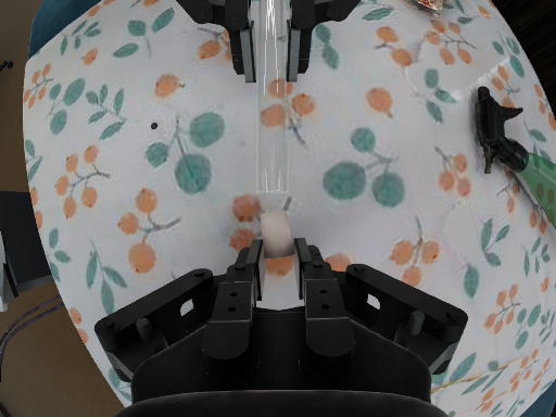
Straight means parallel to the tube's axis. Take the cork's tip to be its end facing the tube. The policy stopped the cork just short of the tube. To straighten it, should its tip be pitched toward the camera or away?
Its tip should be pitched toward the camera.
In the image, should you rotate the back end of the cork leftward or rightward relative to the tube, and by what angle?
Leftward, 8°
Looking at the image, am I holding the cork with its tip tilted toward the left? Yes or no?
Yes
